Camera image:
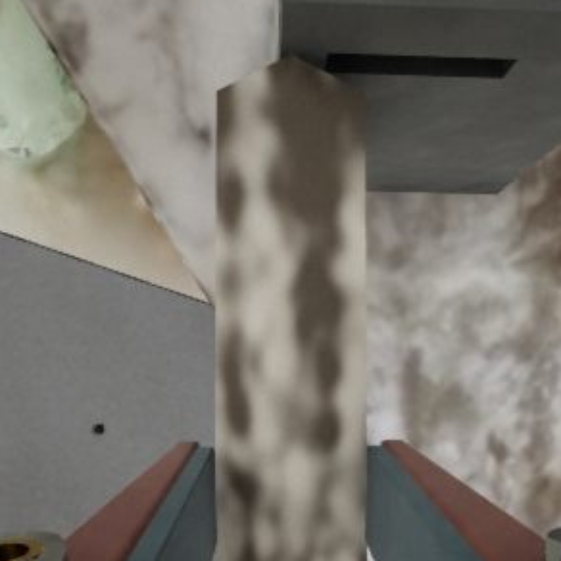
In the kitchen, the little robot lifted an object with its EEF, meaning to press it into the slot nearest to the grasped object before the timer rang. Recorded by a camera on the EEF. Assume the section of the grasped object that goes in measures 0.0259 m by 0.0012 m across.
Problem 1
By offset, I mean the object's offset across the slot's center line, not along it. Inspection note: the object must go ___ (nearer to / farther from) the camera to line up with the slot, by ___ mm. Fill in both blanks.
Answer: Farther from, 4.8 mm
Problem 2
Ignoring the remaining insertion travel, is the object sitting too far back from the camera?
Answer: No.
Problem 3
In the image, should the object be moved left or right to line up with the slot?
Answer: Right
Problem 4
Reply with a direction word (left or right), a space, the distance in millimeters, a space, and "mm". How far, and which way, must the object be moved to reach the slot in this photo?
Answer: right 20.7 mm
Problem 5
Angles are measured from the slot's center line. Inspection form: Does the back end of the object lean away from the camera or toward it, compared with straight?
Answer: The back end leans 4.7° away from the camera.
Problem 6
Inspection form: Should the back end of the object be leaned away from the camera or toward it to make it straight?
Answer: The back end should be leaned 4.7° toward the camera.
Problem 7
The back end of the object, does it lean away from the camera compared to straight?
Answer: Yes
